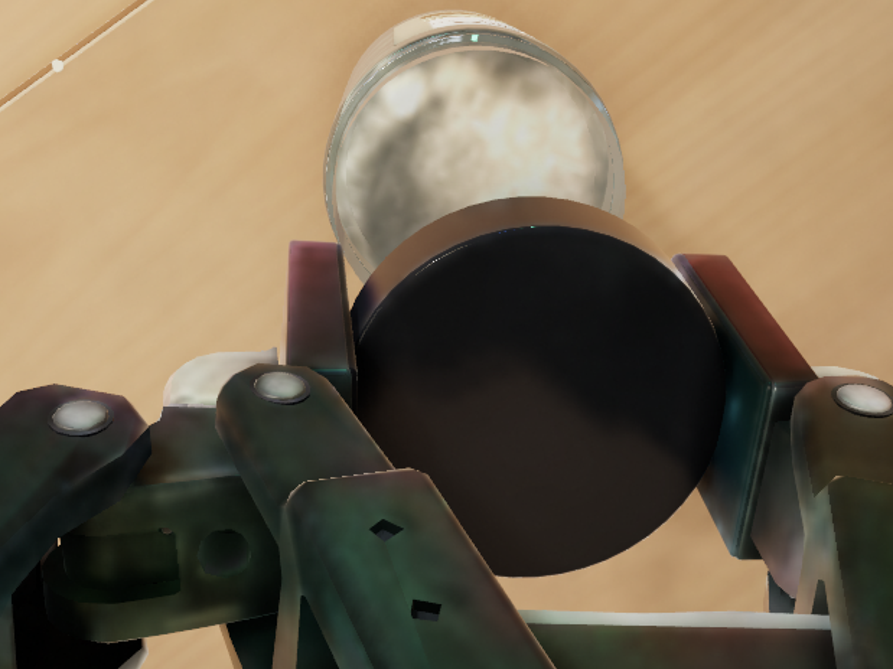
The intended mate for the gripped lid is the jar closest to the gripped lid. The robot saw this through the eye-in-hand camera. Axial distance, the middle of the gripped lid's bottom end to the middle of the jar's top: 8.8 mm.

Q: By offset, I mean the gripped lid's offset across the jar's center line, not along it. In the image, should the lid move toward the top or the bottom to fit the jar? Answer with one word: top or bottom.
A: top
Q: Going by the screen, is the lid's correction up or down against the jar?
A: The correction is up on the screen.
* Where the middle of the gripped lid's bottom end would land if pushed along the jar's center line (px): (513, 349)
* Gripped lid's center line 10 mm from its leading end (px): (534, 409)
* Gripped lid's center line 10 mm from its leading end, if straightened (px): (529, 398)
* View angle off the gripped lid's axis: 27 deg
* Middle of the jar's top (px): (478, 197)
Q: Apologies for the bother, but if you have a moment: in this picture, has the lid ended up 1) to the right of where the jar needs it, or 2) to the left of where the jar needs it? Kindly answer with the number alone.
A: 1
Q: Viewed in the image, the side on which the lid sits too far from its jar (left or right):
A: Right
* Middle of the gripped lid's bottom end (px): (520, 370)
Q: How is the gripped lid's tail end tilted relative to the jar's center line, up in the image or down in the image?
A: Down
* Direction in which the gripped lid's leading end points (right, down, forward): [-0.05, -0.31, 0.95]
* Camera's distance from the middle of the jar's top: 16.5 cm
